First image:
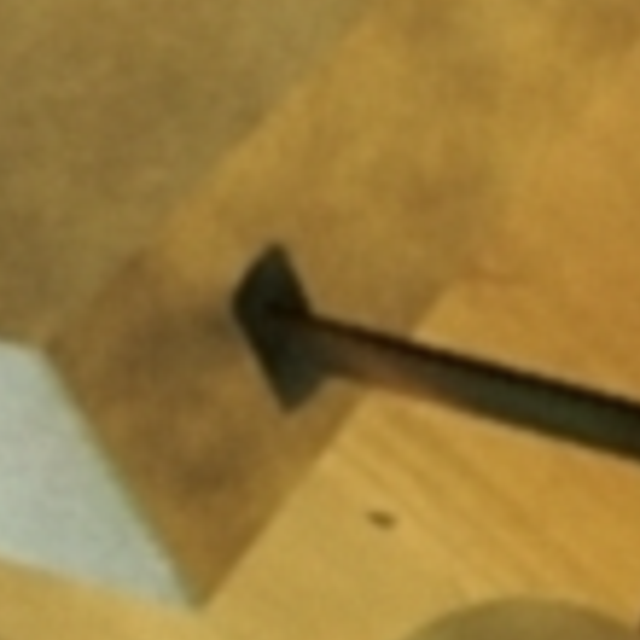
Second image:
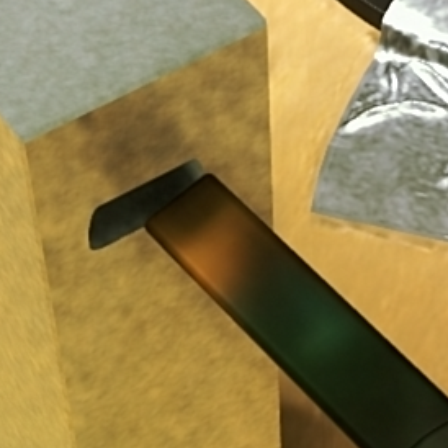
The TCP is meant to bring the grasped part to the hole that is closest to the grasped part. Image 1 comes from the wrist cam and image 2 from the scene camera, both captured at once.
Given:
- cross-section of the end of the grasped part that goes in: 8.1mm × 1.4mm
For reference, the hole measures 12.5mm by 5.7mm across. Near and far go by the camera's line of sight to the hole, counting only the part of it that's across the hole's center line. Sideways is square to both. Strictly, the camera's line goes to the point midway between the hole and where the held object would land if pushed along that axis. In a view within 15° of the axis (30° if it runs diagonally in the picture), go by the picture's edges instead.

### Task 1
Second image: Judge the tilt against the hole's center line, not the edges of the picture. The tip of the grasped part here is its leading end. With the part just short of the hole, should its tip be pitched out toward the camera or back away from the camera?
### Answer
Out toward the camera
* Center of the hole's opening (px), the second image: (146, 204)
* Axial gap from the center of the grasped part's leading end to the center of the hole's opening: 2 mm
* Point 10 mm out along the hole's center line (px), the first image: (421, 364)
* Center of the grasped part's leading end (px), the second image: (174, 197)
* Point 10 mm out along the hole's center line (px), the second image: (206, 273)
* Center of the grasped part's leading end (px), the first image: (287, 337)
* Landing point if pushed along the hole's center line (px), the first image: (260, 331)
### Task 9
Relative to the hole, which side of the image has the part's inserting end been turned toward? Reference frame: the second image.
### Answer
Left
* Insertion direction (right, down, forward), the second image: [-0.57, -0.65, 0.50]
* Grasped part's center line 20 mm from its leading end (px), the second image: (308, 325)
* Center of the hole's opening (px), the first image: (284, 332)
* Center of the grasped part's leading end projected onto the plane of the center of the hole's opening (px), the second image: (162, 183)
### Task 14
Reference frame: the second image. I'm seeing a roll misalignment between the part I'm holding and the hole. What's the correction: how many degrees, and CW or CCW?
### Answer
15° CW
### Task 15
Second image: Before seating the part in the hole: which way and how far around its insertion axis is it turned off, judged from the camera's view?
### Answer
counterclockwise 15°
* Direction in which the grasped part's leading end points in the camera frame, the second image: [-0.60, -0.58, 0.55]
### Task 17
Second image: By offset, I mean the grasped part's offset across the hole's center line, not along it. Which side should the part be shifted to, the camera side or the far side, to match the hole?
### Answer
The far side, 1 mm.
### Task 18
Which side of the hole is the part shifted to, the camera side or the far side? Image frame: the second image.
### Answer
The camera side, 1 mm.
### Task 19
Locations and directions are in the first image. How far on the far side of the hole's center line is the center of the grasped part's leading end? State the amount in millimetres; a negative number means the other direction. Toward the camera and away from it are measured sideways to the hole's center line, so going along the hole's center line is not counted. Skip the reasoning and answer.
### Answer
-2
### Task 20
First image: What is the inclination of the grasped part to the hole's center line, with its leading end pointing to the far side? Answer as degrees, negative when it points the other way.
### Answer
4
